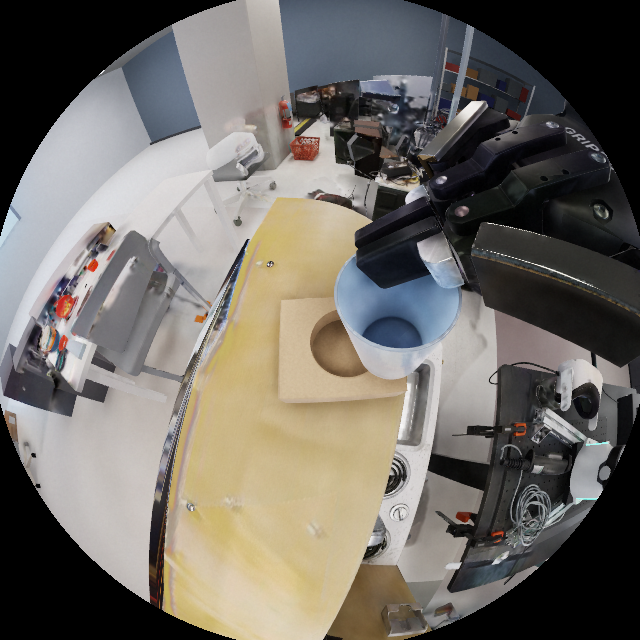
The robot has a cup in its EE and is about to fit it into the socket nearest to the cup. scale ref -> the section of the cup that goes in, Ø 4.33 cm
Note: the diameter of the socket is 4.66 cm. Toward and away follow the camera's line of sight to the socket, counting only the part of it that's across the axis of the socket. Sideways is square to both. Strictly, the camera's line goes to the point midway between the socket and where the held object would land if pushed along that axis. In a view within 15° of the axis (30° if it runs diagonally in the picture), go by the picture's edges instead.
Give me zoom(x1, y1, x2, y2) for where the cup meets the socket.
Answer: zoom(230, 190, 490, 450)
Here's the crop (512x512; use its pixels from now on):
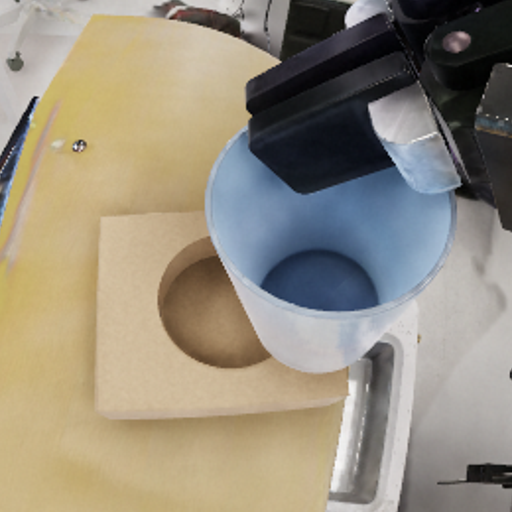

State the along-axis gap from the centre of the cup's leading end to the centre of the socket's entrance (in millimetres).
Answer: 4.0 mm

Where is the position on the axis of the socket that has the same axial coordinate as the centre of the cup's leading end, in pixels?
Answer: (230, 292)

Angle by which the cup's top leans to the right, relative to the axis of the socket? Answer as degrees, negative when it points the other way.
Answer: -10

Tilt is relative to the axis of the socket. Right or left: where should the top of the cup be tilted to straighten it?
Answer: right

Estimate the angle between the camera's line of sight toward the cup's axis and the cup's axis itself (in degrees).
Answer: 19 degrees

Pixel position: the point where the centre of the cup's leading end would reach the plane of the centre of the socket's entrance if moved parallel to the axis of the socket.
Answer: (314, 312)

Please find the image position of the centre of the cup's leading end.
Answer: (317, 308)

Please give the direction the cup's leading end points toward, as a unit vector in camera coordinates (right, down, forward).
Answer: [0.24, 0.43, 0.87]

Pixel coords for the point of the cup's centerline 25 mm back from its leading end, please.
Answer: (322, 277)
